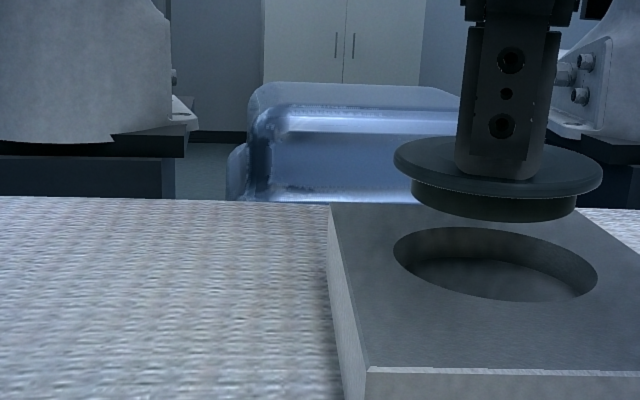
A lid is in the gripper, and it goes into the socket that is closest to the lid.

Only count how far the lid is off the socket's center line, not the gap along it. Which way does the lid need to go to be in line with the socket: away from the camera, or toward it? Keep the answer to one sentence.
It needs to go away from the camera.
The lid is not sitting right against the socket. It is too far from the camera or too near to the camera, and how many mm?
Too near to the camera, by 2 mm.
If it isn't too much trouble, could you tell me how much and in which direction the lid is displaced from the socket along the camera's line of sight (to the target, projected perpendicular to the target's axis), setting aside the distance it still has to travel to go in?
2 mm toward the camera
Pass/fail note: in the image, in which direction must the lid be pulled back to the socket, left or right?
Right
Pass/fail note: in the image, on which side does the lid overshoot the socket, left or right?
Left
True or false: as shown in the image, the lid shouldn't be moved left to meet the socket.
True
